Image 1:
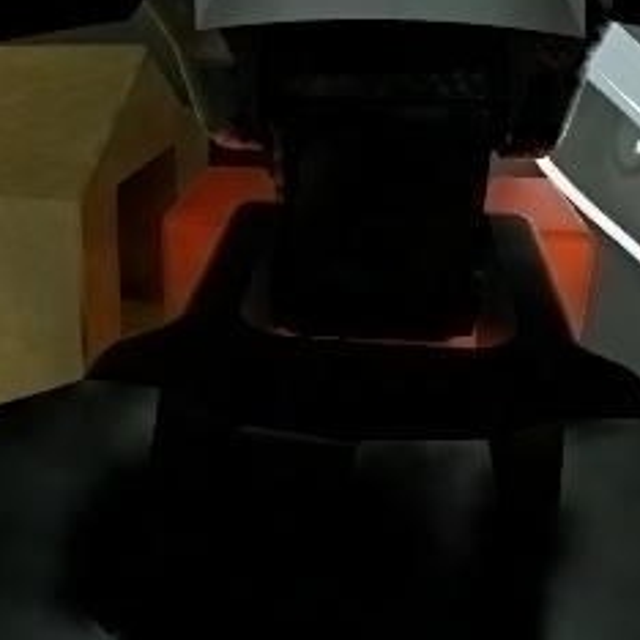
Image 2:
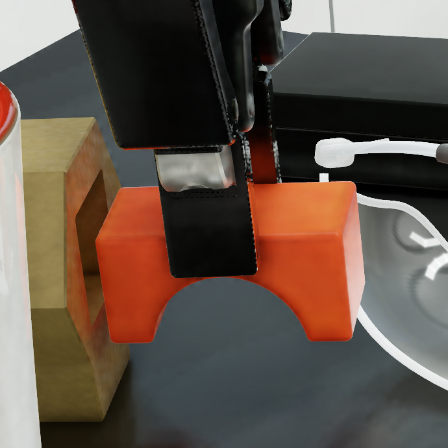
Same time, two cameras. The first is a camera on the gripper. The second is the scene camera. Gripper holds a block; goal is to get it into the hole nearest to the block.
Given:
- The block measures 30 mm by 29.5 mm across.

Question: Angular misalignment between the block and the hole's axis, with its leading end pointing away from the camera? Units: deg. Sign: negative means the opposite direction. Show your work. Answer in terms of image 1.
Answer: If it were straight, the block would be seen about 76° from end-on
It's seen about 76° from end-on
Its tail end leans 76 - 76 = 0°
Final answer: 0

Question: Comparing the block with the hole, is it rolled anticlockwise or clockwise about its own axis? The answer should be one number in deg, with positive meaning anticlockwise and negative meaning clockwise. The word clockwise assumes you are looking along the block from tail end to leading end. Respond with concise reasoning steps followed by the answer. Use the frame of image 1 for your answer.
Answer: Across its leading end, its midline runs from [185, 186] to [188, 351]
Matched to the hole, that would run from [186, 186] to [188, 352]
So it's rolled about 1° anticlockwise
Final answer: 1

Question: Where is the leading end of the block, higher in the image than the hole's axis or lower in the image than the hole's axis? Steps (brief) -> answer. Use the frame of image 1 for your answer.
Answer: Leading end at [187, 273], hole at [151, 253]
Gap along the axis ≈ 5.1 mm
Pushed straight in, it lands at [157, 270]
Its miss has a component of 16.7 px toward the bottom of the picture
Scale that way ≈ 6.1 px/mm
Offset = 16.7 / 6.1 = 2.7 mm
Final answer: lower

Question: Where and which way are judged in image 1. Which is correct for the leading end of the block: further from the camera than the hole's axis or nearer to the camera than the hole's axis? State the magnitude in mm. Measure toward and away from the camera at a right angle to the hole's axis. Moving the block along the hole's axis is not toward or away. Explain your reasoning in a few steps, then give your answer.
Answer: Image 1: leading end at [187, 273], hole at [151, 253]
Image 2: leading end at [114, 264], hole at [96, 246]
Let g be the gap along the axis, d the offset away from image 1's camera, and s the offset downward in image 1
s ≈ 2.7 mm
In image 1 it looks 6.1 mm out along the axis: 0.96 g + 0.28 d = 6.1
In image 2 it looks 4.6 mm across the axis (down is positive): 1.0 d + 0.09 s = 4.6
Solving: g = 5.1 mm, d = 4.4 mm
Final answer: further, 4.4 mm
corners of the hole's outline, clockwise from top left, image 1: [115, 185], [175, 141], [178, 302], [123, 381]
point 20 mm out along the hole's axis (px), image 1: [275, 262]
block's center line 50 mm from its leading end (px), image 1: [495, 290]
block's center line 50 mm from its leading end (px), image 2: [309, 261]
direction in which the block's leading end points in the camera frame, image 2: [-0.97, 0.02, 0.25]
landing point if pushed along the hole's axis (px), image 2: [94, 265]
